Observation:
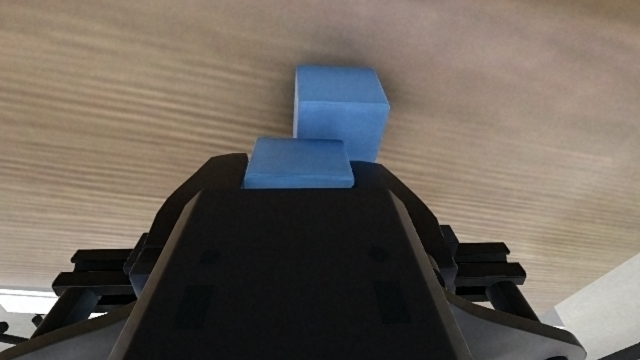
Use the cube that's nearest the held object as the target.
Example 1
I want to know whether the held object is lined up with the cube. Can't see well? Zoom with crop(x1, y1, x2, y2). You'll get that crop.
crop(180, 30, 500, 350)
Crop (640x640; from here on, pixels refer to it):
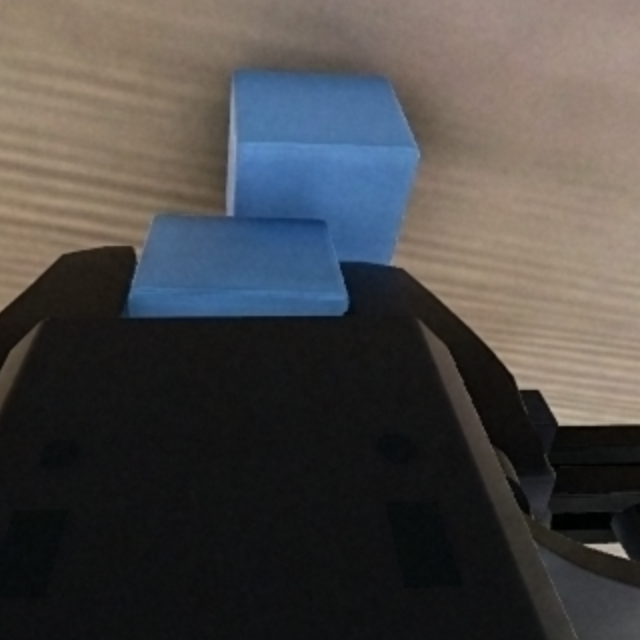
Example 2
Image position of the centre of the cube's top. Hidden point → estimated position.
(318, 222)
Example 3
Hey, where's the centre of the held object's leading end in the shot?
(238, 289)
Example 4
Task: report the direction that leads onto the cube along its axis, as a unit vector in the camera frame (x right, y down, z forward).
[-0.06, -0.71, 0.70]
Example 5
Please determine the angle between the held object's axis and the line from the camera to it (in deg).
29
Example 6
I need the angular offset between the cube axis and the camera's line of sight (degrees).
39
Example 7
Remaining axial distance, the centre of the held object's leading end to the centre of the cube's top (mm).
4 mm
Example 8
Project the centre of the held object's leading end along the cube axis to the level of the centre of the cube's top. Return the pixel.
(237, 273)
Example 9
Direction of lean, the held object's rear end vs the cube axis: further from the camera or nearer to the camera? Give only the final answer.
Nearer
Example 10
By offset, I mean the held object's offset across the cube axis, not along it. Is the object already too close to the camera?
No
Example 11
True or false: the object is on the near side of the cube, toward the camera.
False
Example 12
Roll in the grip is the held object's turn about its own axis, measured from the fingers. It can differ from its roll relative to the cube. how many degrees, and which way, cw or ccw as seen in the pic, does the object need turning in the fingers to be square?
3° ccw
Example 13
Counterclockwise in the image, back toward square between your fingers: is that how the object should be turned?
Yes
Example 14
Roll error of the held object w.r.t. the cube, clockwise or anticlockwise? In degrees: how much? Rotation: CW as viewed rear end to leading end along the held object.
0°
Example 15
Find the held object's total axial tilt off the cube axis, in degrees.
16
